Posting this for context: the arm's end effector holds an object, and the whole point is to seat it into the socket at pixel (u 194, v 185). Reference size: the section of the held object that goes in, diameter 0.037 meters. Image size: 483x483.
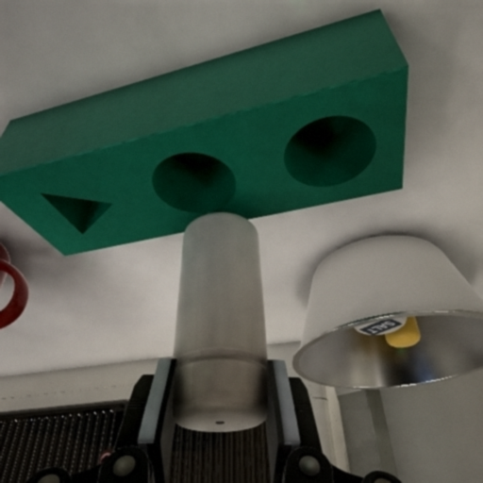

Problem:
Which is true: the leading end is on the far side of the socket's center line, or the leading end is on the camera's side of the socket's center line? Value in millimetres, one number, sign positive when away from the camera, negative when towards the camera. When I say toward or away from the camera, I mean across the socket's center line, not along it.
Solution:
20.5

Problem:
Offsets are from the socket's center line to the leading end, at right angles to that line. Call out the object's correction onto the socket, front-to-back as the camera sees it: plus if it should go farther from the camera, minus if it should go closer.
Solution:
-20.5 mm

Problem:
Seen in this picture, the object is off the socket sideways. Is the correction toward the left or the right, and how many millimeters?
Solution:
Toward the left, 14.2 mm

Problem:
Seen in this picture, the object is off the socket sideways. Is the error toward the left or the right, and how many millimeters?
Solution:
Toward the right, 14.2 mm

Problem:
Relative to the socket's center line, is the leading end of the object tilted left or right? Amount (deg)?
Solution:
1 deg left

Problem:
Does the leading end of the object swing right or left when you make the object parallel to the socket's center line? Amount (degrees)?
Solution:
1 deg right

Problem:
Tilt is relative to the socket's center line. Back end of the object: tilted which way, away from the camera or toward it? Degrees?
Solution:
Toward the camera, 2°

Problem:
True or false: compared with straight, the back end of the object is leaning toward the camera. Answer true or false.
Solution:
true
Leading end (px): (221, 235)
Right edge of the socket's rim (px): (236, 188)
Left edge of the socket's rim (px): (152, 182)
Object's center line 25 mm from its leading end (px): (220, 277)
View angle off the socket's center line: 45 deg
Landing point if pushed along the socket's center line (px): (222, 215)
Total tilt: 2 deg
